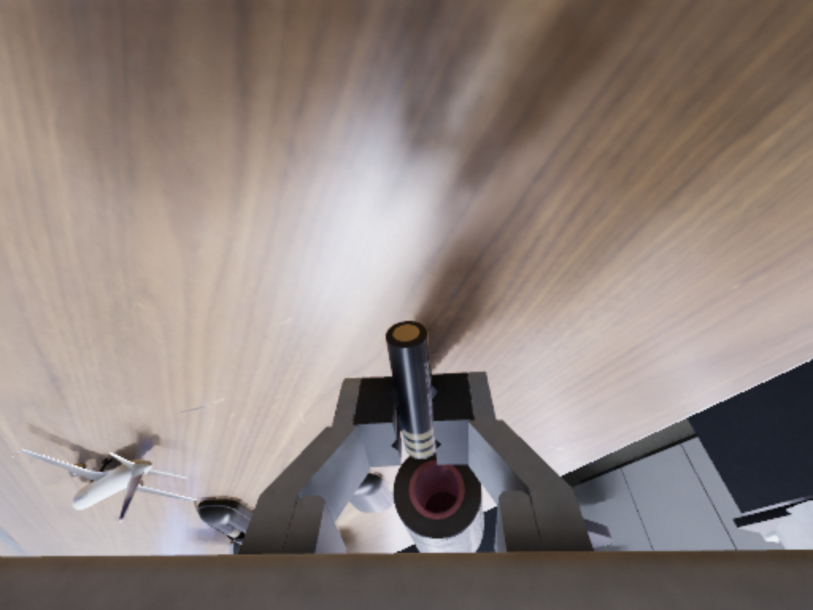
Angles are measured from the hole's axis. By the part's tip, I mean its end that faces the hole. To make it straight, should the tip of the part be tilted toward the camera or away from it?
The tip should be tilted 10° away from the camera.

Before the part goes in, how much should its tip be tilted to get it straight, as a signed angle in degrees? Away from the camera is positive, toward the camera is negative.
+10°

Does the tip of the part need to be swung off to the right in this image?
Yes.

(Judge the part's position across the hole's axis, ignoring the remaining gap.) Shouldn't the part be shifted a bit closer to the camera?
Yes

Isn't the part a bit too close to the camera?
No

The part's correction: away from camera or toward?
Toward the camera.

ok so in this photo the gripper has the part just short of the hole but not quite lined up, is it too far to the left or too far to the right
too far to the left

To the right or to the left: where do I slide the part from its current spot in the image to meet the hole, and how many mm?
To the right, 0.8 mm
